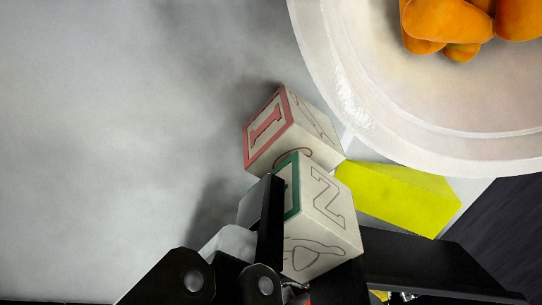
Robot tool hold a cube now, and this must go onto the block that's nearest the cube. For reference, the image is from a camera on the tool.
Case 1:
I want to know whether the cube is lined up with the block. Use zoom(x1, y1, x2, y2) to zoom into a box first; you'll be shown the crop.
zoom(170, 85, 390, 305)
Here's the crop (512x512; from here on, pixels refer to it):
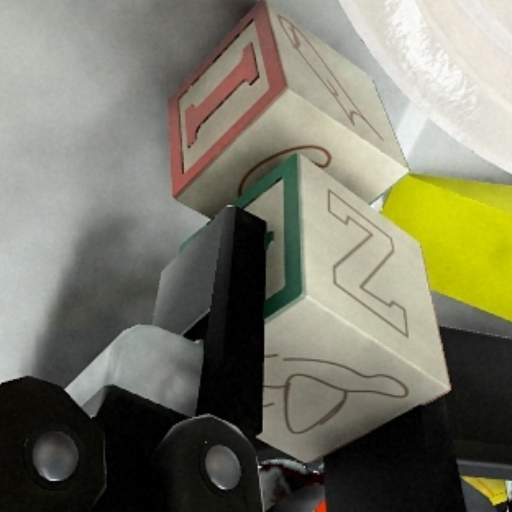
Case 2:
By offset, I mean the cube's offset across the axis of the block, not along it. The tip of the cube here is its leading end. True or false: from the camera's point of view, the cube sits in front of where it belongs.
False
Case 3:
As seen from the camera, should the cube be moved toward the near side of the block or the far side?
near
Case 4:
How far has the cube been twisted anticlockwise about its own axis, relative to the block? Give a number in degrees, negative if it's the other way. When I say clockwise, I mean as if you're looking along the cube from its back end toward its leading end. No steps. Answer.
-1.3
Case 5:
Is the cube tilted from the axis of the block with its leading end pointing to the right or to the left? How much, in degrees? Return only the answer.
7.3° right
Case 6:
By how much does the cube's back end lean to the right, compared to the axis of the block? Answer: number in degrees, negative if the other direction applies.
-7.3
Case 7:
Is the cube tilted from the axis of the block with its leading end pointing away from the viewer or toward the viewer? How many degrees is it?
2.1° away
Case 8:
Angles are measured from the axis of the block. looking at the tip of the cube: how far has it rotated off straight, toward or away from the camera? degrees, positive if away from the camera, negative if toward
+2.1°
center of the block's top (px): (292, 185)
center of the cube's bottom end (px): (299, 244)
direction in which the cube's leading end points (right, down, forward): [0.04, -0.63, 0.77]
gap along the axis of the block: 6.1 mm
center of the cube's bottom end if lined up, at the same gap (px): (297, 210)
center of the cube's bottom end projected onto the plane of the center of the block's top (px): (294, 219)
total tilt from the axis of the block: 7.6°
